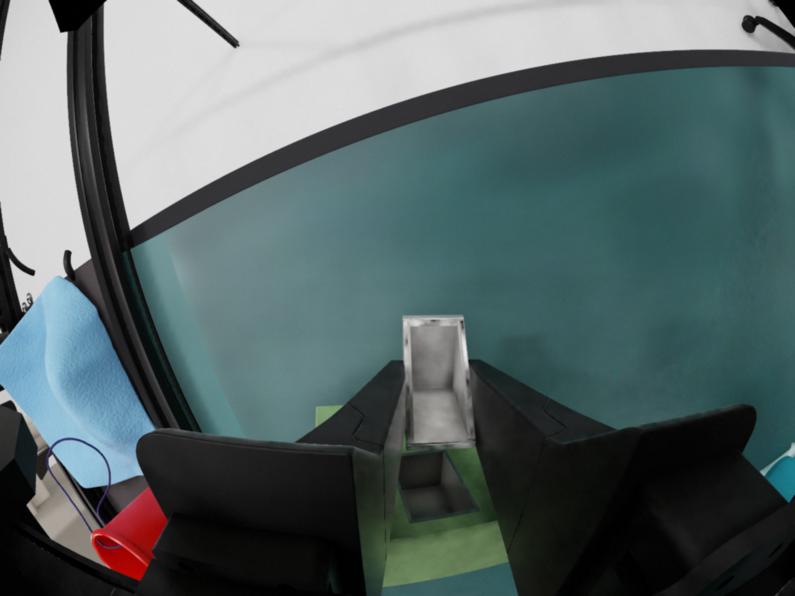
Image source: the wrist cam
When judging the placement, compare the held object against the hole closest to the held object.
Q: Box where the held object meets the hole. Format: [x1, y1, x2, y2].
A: [310, 250, 630, 570]
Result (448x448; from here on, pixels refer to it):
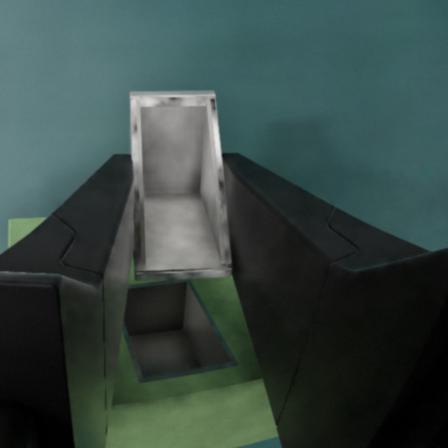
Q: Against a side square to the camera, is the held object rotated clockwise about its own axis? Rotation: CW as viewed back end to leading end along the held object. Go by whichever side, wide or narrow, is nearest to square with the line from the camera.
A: No
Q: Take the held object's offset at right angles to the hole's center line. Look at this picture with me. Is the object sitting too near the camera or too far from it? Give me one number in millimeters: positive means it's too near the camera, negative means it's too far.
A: -2.2 mm
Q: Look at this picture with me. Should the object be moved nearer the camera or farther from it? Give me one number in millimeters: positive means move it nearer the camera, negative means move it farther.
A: +2.2 mm
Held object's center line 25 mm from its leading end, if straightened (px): [180, 124]
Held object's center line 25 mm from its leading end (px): [180, 128]
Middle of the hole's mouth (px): [167, 323]
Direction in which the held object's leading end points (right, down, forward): [0.00, 0.96, 0.29]
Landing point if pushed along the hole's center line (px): [169, 318]
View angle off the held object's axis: 55 degrees
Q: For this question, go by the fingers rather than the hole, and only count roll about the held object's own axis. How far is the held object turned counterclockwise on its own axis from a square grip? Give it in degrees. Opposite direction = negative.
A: +1
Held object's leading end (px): [175, 234]
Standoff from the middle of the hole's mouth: 23.2 mm
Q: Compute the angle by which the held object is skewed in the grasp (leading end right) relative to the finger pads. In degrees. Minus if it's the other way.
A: +1
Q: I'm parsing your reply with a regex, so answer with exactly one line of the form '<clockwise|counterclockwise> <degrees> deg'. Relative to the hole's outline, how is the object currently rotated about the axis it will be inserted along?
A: clockwise 10 deg
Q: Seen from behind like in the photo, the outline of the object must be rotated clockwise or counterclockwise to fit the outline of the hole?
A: counterclockwise
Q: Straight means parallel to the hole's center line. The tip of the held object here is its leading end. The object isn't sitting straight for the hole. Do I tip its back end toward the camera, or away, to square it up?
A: Away
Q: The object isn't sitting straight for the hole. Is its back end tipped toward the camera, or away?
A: Toward
